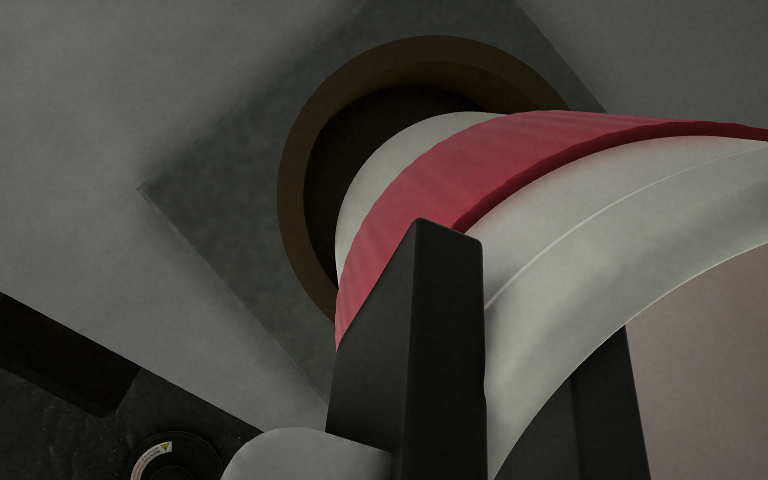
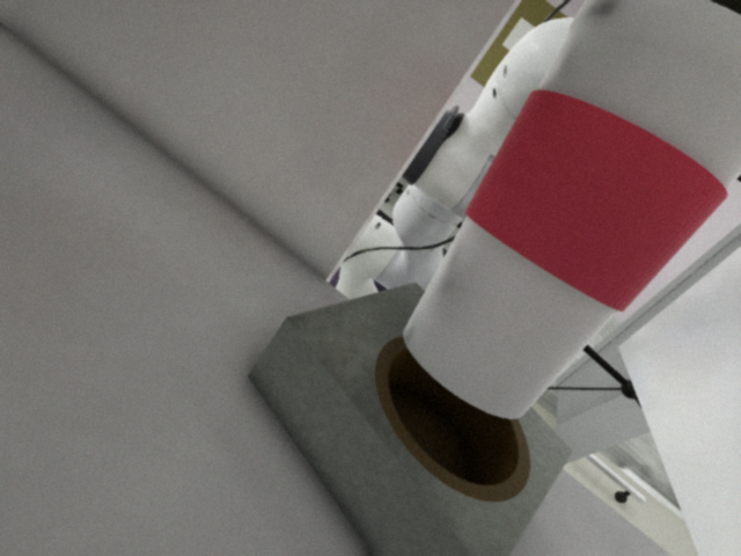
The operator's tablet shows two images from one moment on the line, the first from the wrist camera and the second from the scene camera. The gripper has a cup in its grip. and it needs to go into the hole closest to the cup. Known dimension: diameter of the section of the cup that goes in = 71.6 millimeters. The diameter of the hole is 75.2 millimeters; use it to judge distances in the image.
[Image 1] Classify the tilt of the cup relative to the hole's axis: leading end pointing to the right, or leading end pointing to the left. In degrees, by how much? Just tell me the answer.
1° right
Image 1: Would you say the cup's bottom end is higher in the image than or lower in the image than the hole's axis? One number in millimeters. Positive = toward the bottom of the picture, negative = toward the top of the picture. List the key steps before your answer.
Leading end at (465, 242), hole at (441, 198)
Gap along the axis ≈ 14.6 mm
Pushed straight in, it lands at (451, 243)
Its miss has a component of 45.5 px toward the bottom of the picture
Scale that way ≈ 3.66 px/mm
Offset = 45.5 / 3.66 = 12.4 mm
Answer: 12.4
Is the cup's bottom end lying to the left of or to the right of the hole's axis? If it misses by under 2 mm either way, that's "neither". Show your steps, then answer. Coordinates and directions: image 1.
Leading end at (465, 242), hole at (441, 198)
Gap along the axis ≈ 14.6 mm
Pushed straight in, it lands at (451, 243)
Its miss has a component of 10.2 px to the right
Scale that way ≈ 3.58 px/mm
Offset = 10.2 / 3.58 = 2.8 mm
Answer: Right
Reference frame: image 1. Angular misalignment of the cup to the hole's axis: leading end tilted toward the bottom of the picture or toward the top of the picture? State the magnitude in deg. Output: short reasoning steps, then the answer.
Leading end at (465, 242)
50 mm back along its center line: (520, 297)
If it were straight, that would be at (525, 237)
The difference has a component of 59.9 px toward the bottom of the picture
At about 4.89 px/mm, that's 59.9 / 4.89 = 12.2 mm
Its back end leans asin(12.2 / 50) = 14° that way, so its leading end points toward the top of the picture
Answer: 14° up
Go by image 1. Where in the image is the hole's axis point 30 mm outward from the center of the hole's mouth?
(469, 189)
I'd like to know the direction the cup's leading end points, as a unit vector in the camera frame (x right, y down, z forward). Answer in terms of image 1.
[-0.14, -0.22, 0.96]
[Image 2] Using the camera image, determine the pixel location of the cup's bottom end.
(462, 368)
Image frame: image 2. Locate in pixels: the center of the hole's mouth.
(454, 408)
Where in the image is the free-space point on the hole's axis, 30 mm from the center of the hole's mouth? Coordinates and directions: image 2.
(495, 370)
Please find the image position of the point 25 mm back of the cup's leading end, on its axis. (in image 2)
(492, 326)
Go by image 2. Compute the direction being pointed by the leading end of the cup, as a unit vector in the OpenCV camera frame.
[-0.49, 0.82, 0.28]
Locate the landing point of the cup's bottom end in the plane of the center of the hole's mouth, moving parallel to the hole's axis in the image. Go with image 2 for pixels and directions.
(444, 386)
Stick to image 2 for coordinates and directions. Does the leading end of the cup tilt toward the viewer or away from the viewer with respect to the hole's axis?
Toward
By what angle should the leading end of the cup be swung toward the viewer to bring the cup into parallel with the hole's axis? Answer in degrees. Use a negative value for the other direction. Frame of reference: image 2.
-11
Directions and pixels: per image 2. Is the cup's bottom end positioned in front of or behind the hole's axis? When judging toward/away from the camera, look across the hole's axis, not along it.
Behind
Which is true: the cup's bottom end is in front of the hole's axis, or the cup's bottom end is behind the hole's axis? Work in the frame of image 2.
Behind
